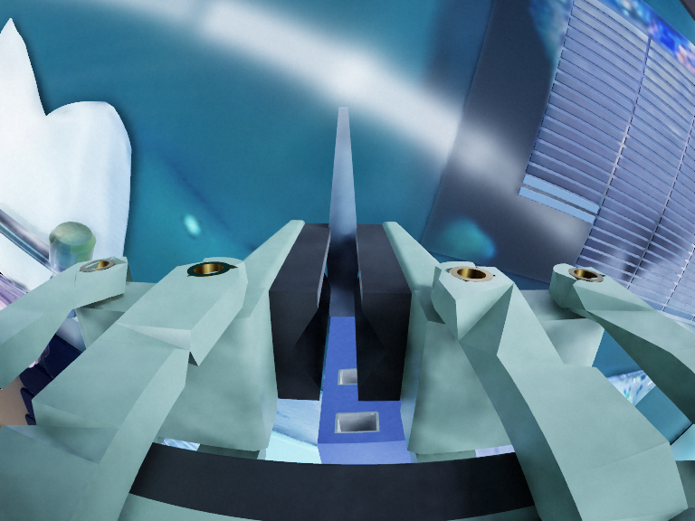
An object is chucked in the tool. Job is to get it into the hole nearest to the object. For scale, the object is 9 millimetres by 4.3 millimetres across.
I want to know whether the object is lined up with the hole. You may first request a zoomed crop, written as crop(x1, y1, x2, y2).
crop(240, 170, 500, 430)
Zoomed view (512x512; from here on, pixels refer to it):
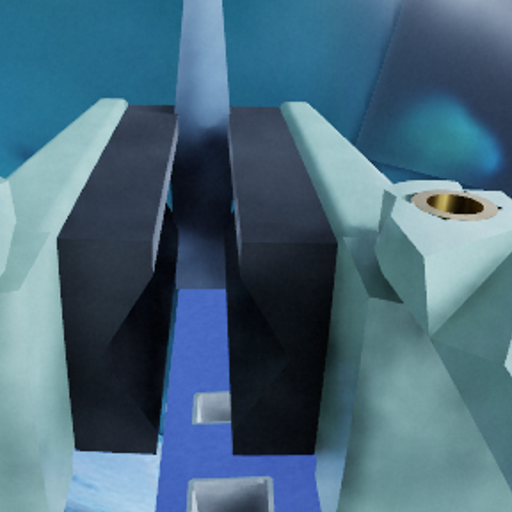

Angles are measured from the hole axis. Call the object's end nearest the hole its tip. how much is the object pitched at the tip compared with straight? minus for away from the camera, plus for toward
-3°

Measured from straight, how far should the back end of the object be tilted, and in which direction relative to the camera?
3°, away from the camera

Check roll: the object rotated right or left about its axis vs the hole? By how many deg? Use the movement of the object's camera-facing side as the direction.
Right, 2°

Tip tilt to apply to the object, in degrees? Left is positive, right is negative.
-5°

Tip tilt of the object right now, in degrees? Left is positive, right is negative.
+5°

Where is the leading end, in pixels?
(201, 282)

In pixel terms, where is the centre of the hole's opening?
(230, 406)

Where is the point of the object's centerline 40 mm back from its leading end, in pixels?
(202, 38)

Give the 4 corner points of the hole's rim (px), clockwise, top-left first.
(198, 394), (263, 391), (264, 419), (196, 422)

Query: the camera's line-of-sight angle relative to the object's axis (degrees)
53°

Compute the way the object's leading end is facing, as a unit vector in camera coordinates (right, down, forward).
[-0.01, 0.88, 0.47]

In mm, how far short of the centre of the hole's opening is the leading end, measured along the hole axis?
28 mm

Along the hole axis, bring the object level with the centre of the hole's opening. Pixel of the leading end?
(214, 406)

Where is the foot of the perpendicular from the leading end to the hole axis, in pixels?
(219, 281)

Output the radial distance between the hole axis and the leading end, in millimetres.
3 mm

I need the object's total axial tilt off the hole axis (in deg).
6°
